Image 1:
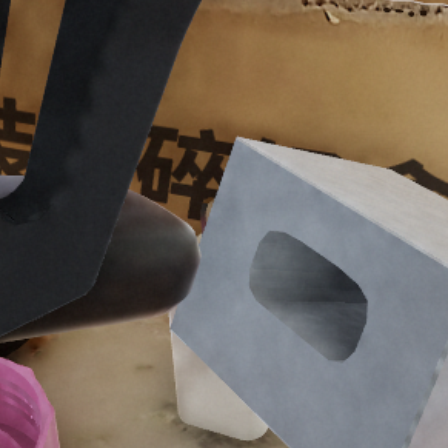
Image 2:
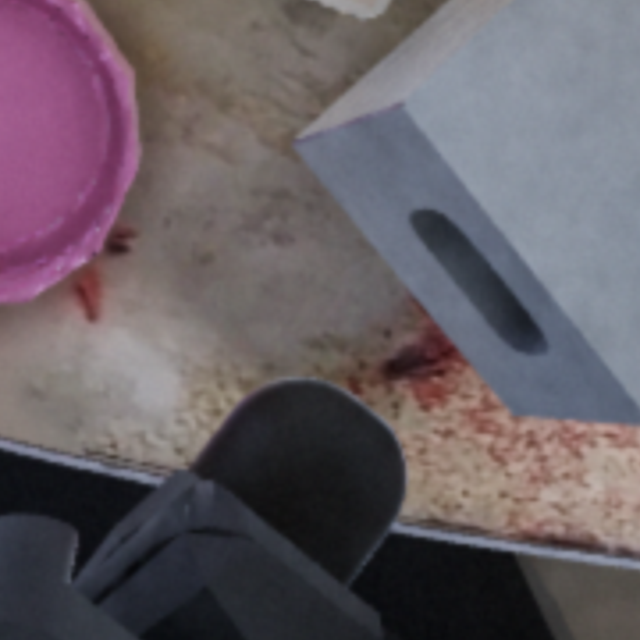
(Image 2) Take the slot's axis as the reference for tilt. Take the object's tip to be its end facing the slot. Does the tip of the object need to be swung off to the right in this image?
Yes.
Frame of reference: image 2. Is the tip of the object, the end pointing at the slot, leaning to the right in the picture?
No
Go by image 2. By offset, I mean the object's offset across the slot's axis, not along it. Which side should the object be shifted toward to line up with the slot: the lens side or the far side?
the far side
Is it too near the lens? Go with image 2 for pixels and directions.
Yes
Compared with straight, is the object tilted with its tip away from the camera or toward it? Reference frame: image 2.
It's tilted with its tip toward the camera.
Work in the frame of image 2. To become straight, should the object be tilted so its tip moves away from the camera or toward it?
It should be tilted so its tip moves away from the camera.
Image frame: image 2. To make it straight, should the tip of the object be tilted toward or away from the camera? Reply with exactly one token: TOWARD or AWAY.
AWAY
